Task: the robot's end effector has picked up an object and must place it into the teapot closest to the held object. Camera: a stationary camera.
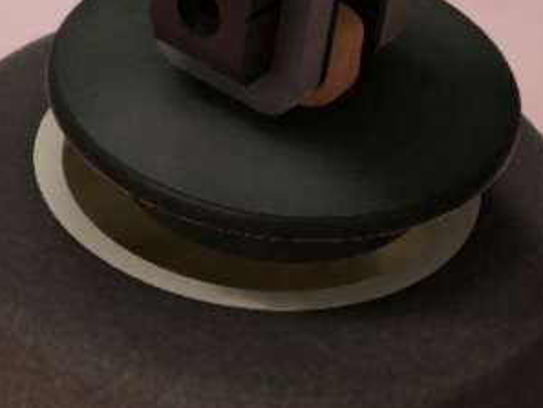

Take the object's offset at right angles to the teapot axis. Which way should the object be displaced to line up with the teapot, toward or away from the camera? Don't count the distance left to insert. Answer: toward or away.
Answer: away
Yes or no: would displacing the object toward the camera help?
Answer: No
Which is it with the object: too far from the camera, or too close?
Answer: Too close to the camera, 3.5 mm.
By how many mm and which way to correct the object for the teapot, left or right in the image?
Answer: 2.0 mm left
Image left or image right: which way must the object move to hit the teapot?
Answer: Image left
